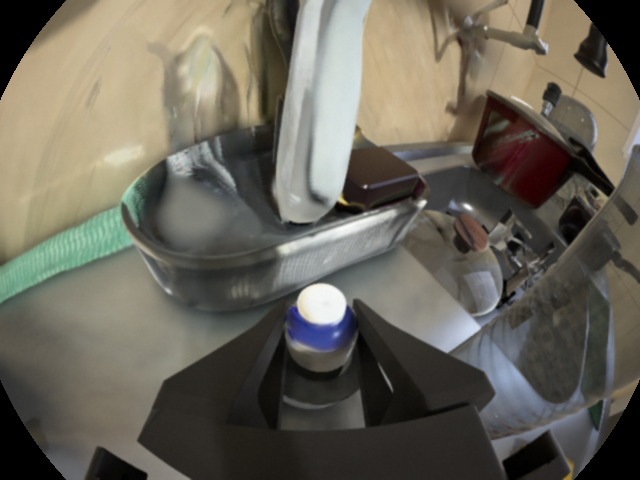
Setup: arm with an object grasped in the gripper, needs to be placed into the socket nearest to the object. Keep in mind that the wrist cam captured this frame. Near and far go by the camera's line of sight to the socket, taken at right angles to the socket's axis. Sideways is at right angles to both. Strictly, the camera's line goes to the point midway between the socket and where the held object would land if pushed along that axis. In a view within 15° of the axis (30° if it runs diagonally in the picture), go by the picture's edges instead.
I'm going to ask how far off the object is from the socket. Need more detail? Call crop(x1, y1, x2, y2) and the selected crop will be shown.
crop(270, 260, 410, 400)
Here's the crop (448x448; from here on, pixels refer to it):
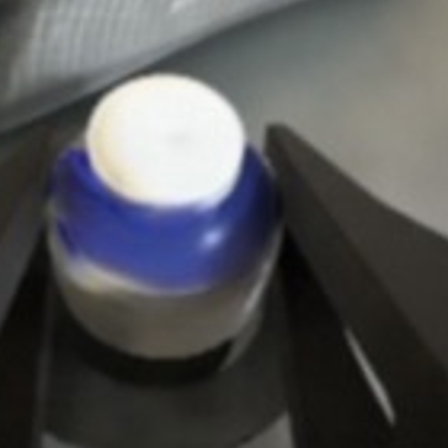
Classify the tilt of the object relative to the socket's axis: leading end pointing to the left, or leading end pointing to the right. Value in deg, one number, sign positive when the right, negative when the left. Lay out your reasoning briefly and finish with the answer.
Leading end at (162, 258)
30 mm back along its center line: (169, 150)
If it were straight, that would be at (202, 173)
The difference has a component of 39.6 px to the left
At about 8.41 px/mm, that's 39.6 / 8.41 = 4.7 mm
Its tail end leans asin(4.7 / 30) = 9° that way, so its leading end points to the right
Answer: 9
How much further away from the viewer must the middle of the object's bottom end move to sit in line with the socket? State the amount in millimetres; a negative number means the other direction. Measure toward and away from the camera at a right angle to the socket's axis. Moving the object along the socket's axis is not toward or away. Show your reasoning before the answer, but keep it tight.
Leading end at (162, 258), socket at (153, 276)
Gap along the axis ≈ 9.4 mm
Pushed straight in, it lands at (153, 277)
Its miss has a component of 1.2 px toward the viewer
Scale that way ≈ 5.67 px/mm
Offset = 1.2 / 5.67 = 0.2 mm
Answer: 0.2
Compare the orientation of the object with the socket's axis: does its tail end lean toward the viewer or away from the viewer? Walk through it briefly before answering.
Leading end at (162, 258)
30 mm back along its center line: (169, 150)
If it were straight, that would be at (202, 173)
The difference has a component of 8.8 px away from the viewer
At about 7.31 px/mm, that's 8.8 / 7.31 = 1.2 mm
Its tail end leans asin(1.2 / 30) = 2° that way, so its leading end points toward the viewer
Answer: away
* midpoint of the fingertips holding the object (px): (160, 158)
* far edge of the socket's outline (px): (197, 184)
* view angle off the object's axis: 26°
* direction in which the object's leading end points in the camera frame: [-0.02, 0.76, 0.65]
